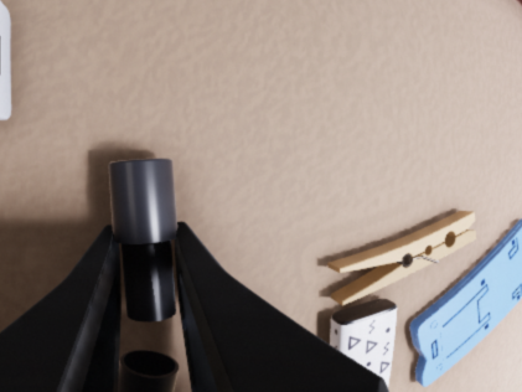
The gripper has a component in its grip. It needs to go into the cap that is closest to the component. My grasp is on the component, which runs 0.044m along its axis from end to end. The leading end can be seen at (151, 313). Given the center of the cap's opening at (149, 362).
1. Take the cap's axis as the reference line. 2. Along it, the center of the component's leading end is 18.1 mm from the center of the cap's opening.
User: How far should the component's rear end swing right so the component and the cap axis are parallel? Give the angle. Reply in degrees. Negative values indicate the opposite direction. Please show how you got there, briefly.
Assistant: Leading end at (151, 313)
30 mm back along its center line: (143, 210)
If it were straight, that would be at (168, 211)
The difference has a component of 24.3 px left
At about 3.7 px/mm, that's 24.3 / 3.7 = 6.6 mm
Its rear end leans asin(6.6 / 30) = 13° that way, so its leading end points right
=> 13

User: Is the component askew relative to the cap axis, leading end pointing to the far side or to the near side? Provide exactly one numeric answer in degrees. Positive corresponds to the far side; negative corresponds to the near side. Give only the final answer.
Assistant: -1

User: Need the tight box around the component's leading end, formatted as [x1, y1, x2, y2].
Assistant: [127, 305, 176, 321]

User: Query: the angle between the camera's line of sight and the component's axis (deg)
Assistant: 70

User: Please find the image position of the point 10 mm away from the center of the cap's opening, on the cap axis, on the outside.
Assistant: (154, 334)

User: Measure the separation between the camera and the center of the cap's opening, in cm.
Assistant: 12.1 cm

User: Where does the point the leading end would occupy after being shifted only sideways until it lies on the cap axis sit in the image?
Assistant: (158, 310)

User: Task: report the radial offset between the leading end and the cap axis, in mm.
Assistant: 3.3
